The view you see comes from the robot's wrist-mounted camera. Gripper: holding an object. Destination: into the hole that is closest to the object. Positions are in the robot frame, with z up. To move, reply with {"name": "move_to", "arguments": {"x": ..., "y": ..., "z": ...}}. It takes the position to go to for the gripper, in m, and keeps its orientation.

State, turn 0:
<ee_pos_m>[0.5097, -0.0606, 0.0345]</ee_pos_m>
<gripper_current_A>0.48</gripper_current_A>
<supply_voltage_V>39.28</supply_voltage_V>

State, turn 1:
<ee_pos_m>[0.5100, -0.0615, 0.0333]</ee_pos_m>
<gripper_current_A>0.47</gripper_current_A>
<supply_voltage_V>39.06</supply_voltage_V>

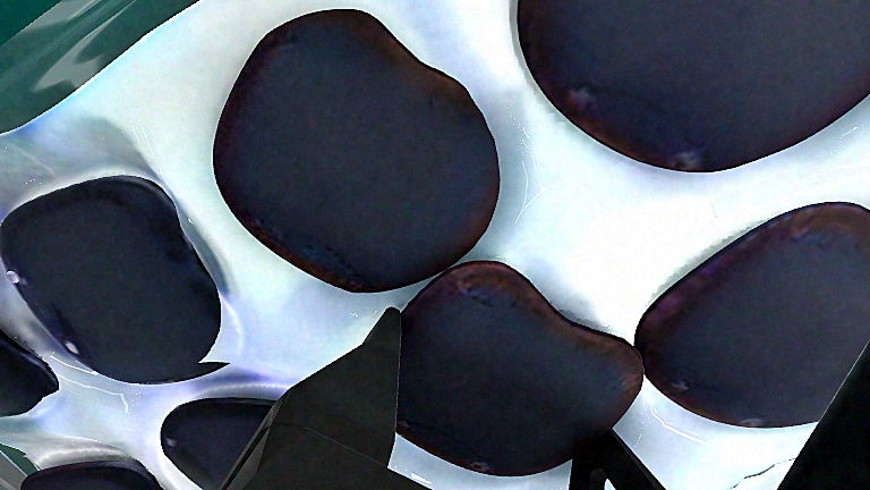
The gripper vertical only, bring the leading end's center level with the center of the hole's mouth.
{"name": "move_to", "arguments": {"x": 0.5100, "y": -0.0615, "z": 0.0279}}
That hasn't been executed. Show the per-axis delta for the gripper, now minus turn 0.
[0.0003, -0.0009, -0.0012]
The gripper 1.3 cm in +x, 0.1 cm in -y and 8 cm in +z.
{"name": "move_to", "arguments": {"x": 0.5230, "y": -0.0625, "z": 0.1133}}
